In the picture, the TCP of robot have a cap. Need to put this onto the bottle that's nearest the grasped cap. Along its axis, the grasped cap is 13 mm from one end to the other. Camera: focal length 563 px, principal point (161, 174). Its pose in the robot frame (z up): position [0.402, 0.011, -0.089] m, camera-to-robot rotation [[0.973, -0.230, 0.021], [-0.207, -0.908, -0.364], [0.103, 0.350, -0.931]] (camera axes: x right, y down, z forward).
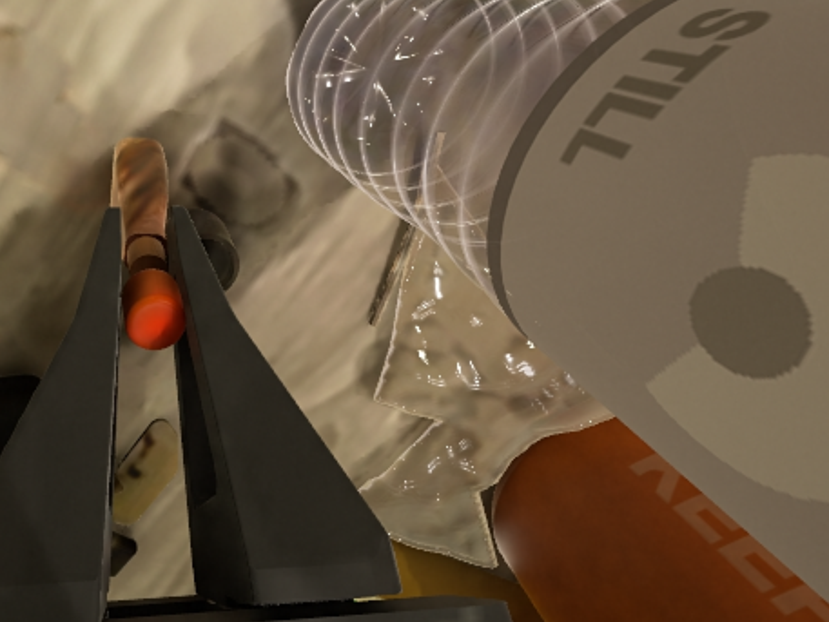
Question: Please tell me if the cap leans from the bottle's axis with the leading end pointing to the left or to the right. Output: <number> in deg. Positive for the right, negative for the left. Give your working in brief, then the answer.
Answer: Leading end at (150, 294)
10 mm back along its center line: (154, 316)
If it were straight, that would be at (154, 321)
The difference has a component of 0.8 px to the right
At about 5.06 px/mm, that's 0.8 / 5.06 = 0.2 mm
Its rear end leans asin(0.2 / 10) = 1° that way, so its leading end points to the left
=> -1
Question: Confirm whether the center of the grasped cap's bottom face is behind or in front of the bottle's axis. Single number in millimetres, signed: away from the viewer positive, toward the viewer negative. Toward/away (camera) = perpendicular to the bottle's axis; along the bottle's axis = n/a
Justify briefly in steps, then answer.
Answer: Leading end at (150, 294), bottle at (148, 272)
Gap along the axis ≈ 12.1 mm
Pushed straight on, it lands at (145, 265)
Its miss has a component of 6.6 px toward the viewer
Scale that way ≈ 3.71 px/mm
Offset = 6.6 / 3.71 = 1.8 mm
=> -1.8
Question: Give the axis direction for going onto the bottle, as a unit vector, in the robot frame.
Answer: [0.00, 0.00, -1.00]
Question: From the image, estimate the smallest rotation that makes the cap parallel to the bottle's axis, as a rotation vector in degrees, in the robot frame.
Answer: [6, -1, 0]
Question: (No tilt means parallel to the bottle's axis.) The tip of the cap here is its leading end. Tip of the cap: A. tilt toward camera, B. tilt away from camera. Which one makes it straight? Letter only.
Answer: A
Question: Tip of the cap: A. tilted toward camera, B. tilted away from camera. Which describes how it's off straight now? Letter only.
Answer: B
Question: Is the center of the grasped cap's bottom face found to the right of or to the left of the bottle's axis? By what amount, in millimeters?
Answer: 0.4 mm left
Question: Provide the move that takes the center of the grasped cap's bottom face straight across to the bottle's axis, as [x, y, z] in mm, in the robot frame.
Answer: [0.3, -1.8, 0.0]
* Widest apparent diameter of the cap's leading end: 59 px
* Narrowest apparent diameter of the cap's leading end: 53 px
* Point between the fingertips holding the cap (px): (145, 219)
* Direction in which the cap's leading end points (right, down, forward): [-0.10, -0.24, 0.96]
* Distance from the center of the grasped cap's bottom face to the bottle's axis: 1.8 mm
